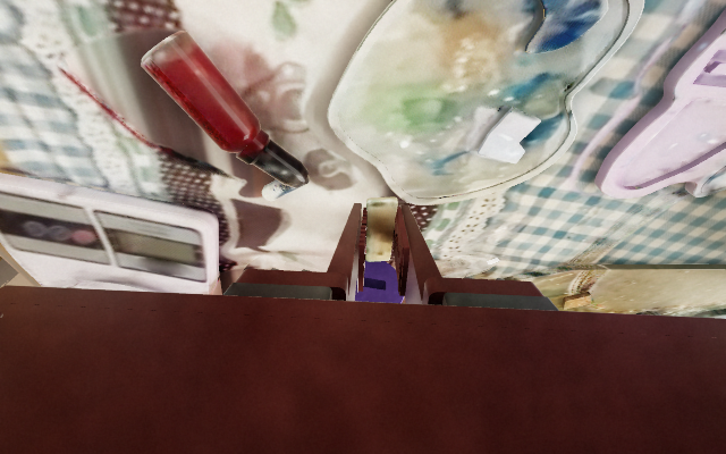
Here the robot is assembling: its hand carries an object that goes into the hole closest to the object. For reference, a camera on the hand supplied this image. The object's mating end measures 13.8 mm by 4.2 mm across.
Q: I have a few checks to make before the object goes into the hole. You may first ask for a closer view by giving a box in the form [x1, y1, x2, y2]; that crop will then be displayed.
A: [310, 170, 470, 330]
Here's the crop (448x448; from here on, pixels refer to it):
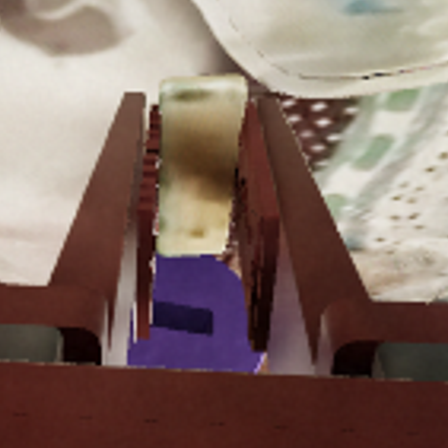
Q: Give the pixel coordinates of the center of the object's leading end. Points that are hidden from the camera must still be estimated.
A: (189, 250)
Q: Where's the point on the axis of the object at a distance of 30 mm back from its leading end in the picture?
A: (197, 118)
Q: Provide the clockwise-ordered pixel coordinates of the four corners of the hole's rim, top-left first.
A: (134, 296), (213, 309), (213, 336), (132, 323)
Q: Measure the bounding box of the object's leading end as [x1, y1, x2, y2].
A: [156, 243, 222, 258]
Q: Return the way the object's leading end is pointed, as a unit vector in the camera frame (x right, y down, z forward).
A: [-0.02, 0.82, 0.57]
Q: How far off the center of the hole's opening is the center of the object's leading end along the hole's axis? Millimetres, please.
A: 9.9 mm
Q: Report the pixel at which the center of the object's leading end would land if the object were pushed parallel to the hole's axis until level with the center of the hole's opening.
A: (178, 281)
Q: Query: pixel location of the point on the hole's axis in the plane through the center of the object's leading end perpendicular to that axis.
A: (185, 285)
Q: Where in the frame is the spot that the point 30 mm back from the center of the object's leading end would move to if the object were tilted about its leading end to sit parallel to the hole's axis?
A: (230, 139)
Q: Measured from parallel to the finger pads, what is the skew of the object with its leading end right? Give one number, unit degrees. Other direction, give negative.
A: 0
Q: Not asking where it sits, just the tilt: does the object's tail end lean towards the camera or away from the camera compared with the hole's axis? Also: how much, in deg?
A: Away, 6°
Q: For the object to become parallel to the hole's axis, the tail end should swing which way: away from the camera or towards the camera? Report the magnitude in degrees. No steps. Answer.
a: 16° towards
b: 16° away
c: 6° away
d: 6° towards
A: d
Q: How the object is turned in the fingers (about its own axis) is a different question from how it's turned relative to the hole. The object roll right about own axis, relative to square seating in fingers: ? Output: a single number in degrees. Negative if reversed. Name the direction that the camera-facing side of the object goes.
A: +3
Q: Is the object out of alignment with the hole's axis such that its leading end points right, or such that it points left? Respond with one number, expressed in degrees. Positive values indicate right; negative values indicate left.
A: +13
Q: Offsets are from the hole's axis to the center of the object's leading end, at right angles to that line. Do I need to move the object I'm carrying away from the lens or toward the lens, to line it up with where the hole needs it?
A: I need to move it toward the lens.
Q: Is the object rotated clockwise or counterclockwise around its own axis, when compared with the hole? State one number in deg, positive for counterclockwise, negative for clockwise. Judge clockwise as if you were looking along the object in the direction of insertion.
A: +2
